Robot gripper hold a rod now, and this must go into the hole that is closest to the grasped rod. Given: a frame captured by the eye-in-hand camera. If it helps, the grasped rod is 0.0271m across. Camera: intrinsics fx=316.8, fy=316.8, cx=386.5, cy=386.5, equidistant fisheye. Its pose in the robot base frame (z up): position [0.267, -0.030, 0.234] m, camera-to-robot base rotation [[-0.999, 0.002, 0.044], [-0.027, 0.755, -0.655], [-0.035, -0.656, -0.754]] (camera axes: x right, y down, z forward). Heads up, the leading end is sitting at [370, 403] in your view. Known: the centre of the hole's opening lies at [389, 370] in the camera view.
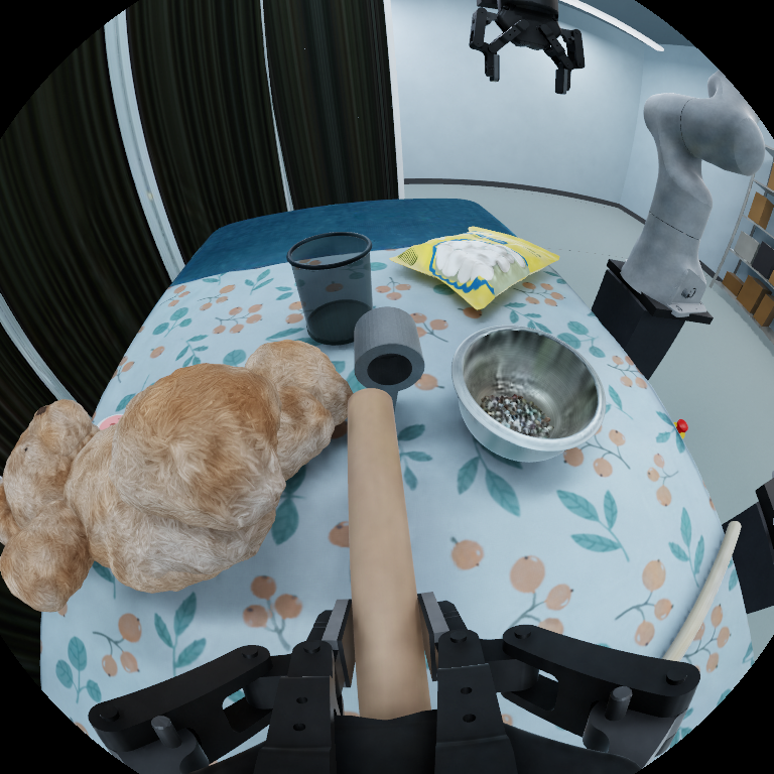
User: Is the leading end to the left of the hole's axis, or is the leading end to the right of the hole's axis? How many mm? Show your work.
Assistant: Leading end at [370, 403], hole at [389, 370]
Gap along the axis ≈ 32.8 mm
Pushed straight in, it lands at [368, 364]
Its miss has a component of 21.2 px to the left
Scale that way ≈ 1.47 px/mm
Offset = 21.2 / 1.47 = 14.4 mm
=> 14.4 mm left

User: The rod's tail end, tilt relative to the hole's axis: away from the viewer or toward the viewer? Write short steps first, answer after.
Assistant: Leading end at [370, 403]
50 mm back along its center line: [374, 475]
If it were straight, that would be at [374, 479]
The difference has a component of 3.5 px toward the viewer
At about 0.82 px/mm, that's 3.5 / 0.82 = 4.3 mm
Its tail end leans asin(4.3 / 50) = 5° that way, so its leading end points away from the viewer
=> Toward

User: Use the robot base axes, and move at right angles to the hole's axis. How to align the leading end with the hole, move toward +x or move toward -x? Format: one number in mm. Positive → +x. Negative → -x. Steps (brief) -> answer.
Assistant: Move to the right ≈ 14.4 mm, along [-0.99, -0.10, 0.00]
Move away from the viewer ≈ 6.8 mm, along [0.00, 0.00, -1.00]
x: 14.4 × -0.99 + 6.8 × 0.0 = -14.3 mm
=> -14.3

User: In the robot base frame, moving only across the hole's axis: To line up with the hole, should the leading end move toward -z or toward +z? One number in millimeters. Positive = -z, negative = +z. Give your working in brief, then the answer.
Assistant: Move to the right ≈ 14.4 mm, along [-0.99, -0.10, 0.00]
Move away from the viewer ≈ 6.8 mm, along [0.00, 0.00, -1.00]
z: 14.4 × 0.0 + 6.8 × -1.0 = -6.8 mm
=> 6.8

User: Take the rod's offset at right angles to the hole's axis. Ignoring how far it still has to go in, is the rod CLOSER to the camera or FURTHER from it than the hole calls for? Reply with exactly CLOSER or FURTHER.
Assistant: CLOSER

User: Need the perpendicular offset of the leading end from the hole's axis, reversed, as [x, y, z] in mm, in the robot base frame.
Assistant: [-14.3, -1.5, -6.8]

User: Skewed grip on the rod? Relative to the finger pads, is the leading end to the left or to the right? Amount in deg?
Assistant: 0°

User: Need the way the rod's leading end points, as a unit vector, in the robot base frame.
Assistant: [0.11, -0.99, -0.08]
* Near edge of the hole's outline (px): [389, 353]
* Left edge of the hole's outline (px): [367, 371]
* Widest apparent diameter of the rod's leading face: 45 px
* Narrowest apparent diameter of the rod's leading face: 31 px
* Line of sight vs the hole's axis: 46°
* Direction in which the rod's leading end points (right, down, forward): [-0.08, -0.69, 0.72]
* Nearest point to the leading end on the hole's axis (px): [394, 408]
